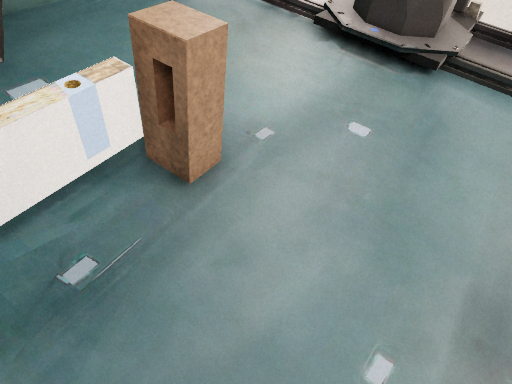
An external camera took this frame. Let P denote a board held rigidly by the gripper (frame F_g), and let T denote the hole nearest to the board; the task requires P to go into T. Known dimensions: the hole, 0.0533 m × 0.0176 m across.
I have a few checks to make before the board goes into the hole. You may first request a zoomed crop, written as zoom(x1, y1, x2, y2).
zoom(0, 0, 300, 300)
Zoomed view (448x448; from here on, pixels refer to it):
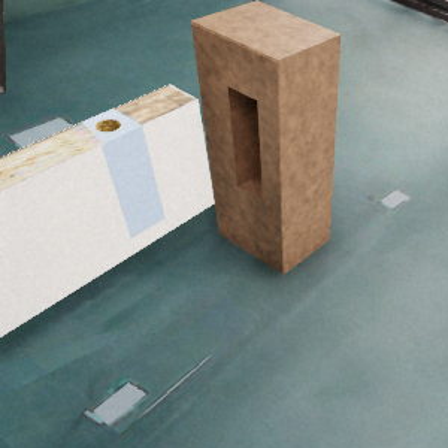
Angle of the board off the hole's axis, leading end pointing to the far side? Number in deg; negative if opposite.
-1.4
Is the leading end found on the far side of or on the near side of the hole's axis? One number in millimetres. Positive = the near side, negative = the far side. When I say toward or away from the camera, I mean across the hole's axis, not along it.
1
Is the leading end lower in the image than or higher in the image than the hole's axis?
Higher
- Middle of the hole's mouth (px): (246, 147)
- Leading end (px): (193, 147)
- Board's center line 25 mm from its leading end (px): (145, 173)
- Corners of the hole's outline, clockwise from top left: (227, 86), (257, 100), (262, 201), (237, 186)
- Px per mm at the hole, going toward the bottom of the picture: 2.3
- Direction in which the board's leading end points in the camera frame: [0.58, -0.56, 0.59]
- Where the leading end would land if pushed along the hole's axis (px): (237, 126)
